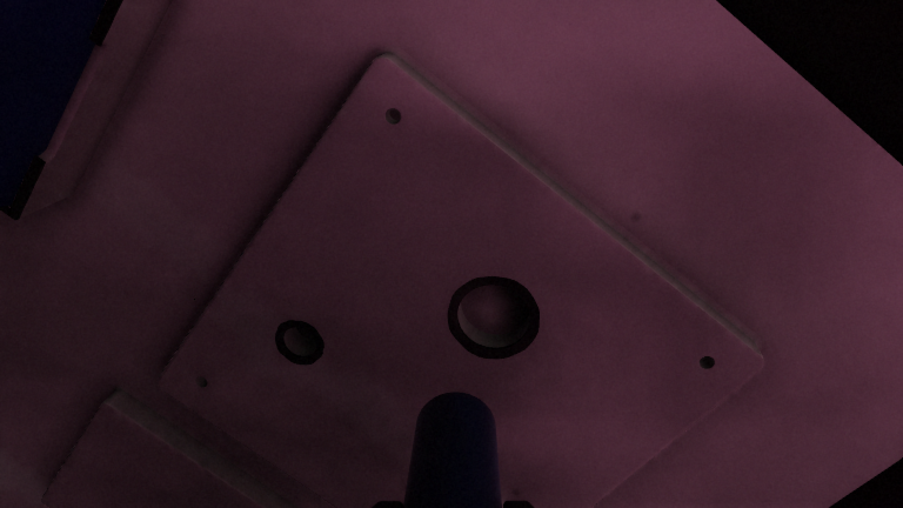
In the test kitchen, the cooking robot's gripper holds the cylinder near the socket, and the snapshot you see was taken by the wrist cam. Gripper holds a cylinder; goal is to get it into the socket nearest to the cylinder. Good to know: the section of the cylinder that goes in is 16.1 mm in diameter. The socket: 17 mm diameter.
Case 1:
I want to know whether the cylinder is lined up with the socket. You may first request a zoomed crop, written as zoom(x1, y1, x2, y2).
zoom(300, 208, 600, 508)
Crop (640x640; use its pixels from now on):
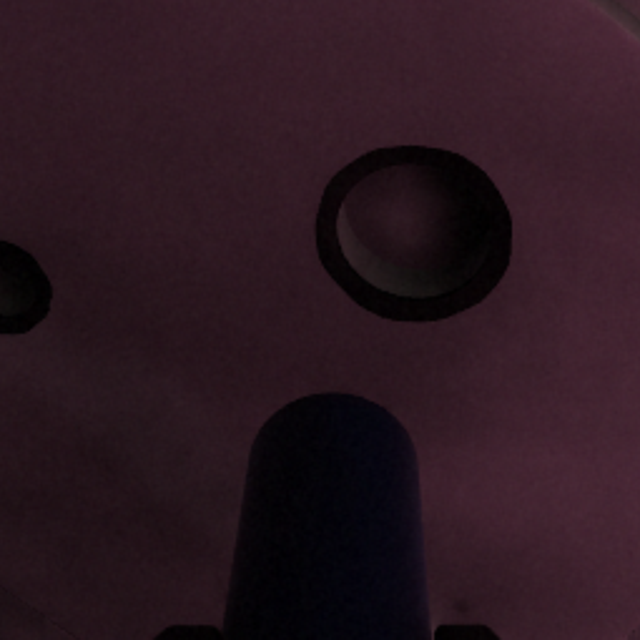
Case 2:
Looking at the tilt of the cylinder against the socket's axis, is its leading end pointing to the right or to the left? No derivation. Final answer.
left
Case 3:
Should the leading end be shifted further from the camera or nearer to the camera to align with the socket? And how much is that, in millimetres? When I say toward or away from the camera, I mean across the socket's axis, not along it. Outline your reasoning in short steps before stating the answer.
Leading end at [333, 467], socket at [412, 234]
Gap along the axis ≈ 29.4 mm
Pushed straight in, it lands at [368, 305]
Its miss has a component of 78.9 px further from the camera
Scale that way ≈ 7.78 px/mm
Offset = 78.9 / 7.78 = 10.1 mm
Final answer: 10.1 mm nearer
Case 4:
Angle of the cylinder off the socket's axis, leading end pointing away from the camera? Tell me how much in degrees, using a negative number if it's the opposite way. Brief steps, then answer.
If it were straight, the cylinder would be seen about 38° from end-on
It's seen about 29° from end-on
Its tail end leans 38 - 29 = 9° nearer to the camera, so its leading end points further from the camera
Final answer: 9
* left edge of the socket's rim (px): [336, 219]
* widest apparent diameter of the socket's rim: 156 px
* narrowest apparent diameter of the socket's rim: 135 px
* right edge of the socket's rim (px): [489, 249]
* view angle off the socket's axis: 29°
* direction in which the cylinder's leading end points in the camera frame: [0.02, -0.25, 0.97]
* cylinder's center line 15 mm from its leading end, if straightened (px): [309, 579]
